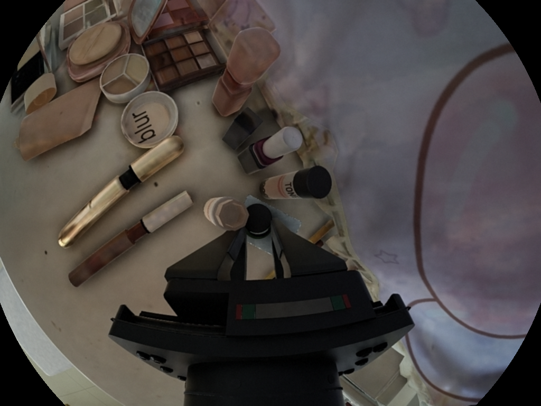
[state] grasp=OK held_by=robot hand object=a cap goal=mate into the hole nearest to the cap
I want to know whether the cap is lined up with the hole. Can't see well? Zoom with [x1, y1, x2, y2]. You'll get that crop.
[210, 180, 310, 280]
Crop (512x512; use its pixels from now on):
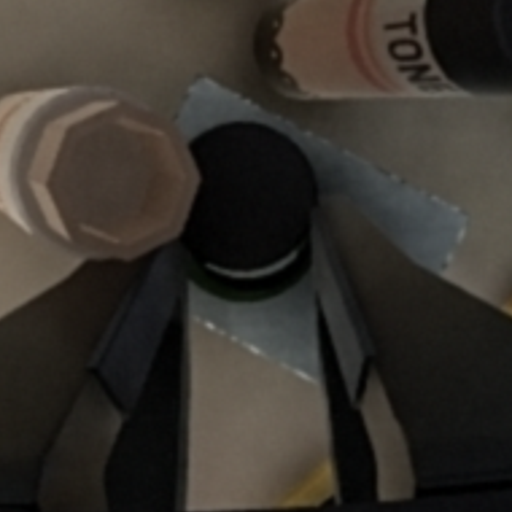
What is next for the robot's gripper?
Swing the cap's tail end 3 degrees left and 5 degrees toward the bottom of the picture, pivoting on its leading end. Shift the cap 0.002 m toward the bottom of the picture. Then push it straight in.
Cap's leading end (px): (246, 209)
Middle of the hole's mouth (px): (244, 225)
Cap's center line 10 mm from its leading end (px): (243, 201)
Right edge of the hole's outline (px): (315, 225)
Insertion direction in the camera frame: [0.03, 0.12, 0.99]
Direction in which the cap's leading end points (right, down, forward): [-0.02, 0.21, 0.98]
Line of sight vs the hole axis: 6 degrees
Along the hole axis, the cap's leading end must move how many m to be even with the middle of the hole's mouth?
Unclear from nearly end-on: probably 0.000 to 0.011 m. A side view would settle it.
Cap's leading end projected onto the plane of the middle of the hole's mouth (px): (247, 210)
